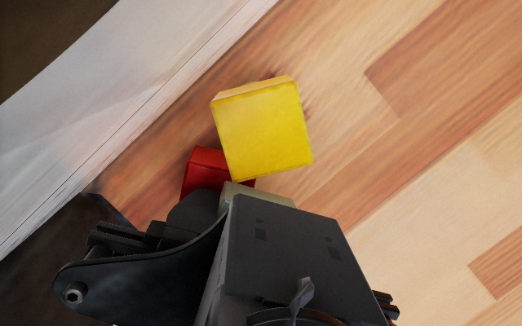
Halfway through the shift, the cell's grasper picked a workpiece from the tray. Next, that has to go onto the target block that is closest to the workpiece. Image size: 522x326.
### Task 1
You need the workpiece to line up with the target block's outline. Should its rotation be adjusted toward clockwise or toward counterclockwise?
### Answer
It should be adjusted toward counterclockwise.
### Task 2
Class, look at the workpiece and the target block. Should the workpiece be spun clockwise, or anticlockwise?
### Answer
anticlockwise
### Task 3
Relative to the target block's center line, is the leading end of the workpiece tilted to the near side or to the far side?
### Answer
Far side
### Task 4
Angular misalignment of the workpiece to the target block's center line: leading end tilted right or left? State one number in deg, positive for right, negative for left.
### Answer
-1
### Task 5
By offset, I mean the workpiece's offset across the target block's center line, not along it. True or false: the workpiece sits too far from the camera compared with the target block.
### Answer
True
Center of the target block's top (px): [215, 200]
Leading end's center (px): [249, 222]
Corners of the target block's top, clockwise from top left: [186, 161], [257, 176], [242, 238], [174, 224]
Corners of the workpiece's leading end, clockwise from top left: [224, 179], [293, 198], [272, 262], [205, 245]
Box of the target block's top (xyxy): [174, 161, 257, 238]
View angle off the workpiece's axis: 19°
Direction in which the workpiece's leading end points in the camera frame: [-0.06, -0.19, 0.98]
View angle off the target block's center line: 22°
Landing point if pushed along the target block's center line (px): [249, 214]
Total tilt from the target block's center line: 6°
